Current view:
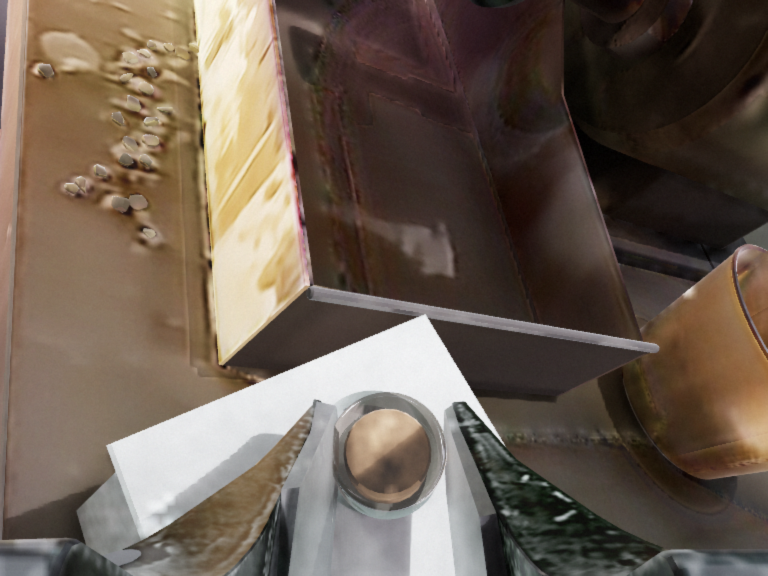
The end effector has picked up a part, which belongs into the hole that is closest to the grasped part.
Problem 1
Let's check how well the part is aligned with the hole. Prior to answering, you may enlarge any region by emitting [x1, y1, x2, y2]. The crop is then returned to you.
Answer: [210, 306, 480, 576]
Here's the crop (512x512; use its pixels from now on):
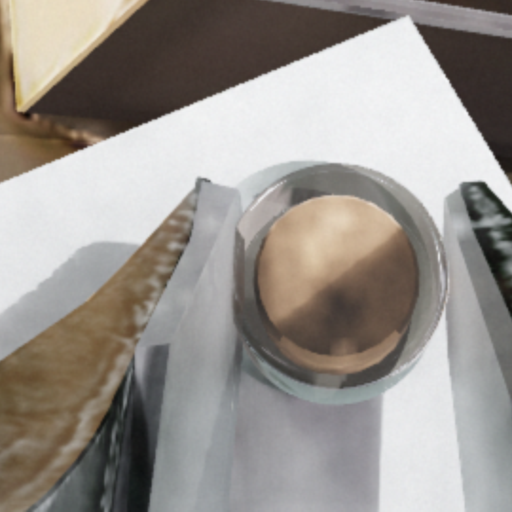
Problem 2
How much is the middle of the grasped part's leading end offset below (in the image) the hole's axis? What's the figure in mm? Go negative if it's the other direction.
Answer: 4.0
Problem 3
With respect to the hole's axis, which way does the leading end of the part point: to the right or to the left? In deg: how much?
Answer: Right, 11 degrees
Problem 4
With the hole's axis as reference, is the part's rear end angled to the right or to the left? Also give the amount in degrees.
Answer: Left, 11 degrees
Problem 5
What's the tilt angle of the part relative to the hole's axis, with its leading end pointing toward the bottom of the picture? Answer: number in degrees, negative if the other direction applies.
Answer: -6
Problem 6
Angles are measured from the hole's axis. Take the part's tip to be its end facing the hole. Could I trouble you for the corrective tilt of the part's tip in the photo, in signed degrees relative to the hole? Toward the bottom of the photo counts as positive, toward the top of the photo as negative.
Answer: +6°
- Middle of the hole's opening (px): (315, 273)
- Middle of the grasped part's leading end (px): (335, 297)
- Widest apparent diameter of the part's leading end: 208 px
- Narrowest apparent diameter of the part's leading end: 204 px
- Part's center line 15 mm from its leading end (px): (336, 273)
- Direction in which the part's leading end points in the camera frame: [-0.01, 0.41, 0.91]
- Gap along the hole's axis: 3.7 mm
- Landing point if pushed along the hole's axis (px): (329, 306)
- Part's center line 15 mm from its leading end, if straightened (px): (362, 259)
